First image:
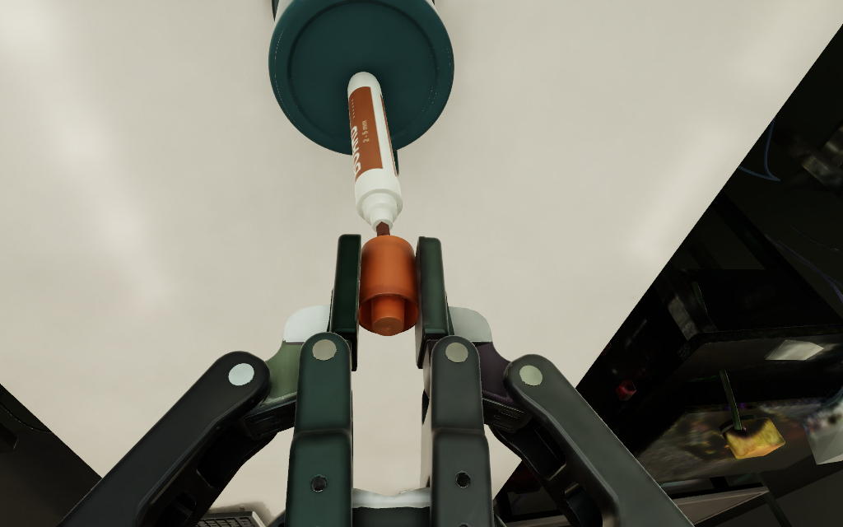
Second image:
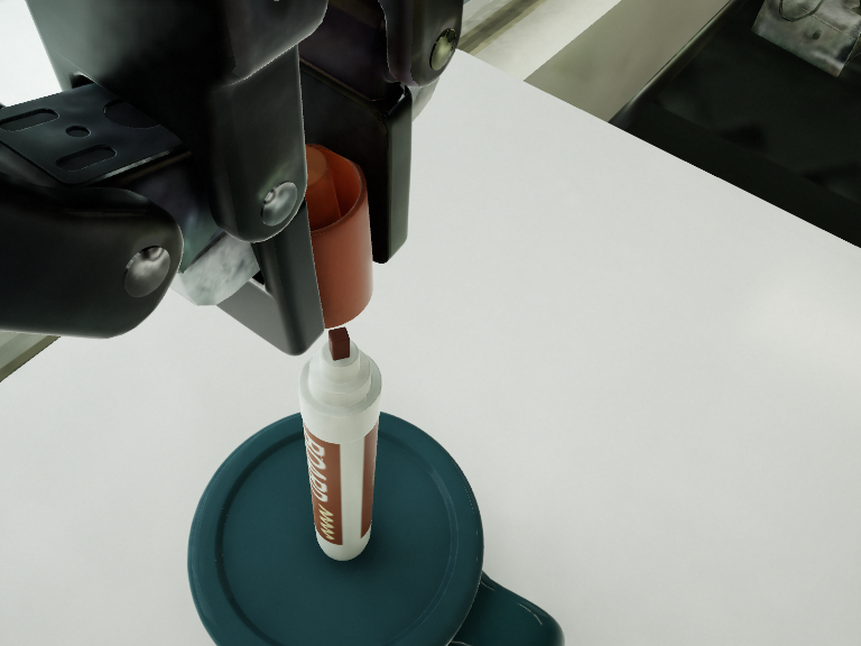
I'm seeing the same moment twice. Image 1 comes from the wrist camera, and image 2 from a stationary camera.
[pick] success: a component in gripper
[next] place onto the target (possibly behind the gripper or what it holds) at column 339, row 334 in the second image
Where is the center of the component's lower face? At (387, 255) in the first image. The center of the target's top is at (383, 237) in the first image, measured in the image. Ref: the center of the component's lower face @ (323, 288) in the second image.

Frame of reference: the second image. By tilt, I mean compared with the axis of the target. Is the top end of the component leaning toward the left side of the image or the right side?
Left side

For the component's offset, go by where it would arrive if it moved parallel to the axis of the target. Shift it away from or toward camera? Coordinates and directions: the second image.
Toward

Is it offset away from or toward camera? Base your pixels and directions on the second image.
Away

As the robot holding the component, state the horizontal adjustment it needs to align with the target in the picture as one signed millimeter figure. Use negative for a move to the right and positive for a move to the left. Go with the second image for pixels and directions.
-3 mm

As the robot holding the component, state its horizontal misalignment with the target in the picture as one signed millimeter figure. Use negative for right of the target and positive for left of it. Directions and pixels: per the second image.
+3 mm

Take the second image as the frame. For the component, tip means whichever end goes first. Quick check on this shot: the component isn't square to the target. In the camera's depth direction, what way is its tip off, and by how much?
Away from the camera, 2°
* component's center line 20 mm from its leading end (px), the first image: (387, 300)
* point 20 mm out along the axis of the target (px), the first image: (389, 280)
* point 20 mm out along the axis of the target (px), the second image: (337, 267)
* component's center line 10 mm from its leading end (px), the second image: (316, 253)
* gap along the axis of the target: 12 mm
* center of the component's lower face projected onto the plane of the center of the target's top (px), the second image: (325, 325)
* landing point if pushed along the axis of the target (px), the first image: (384, 230)
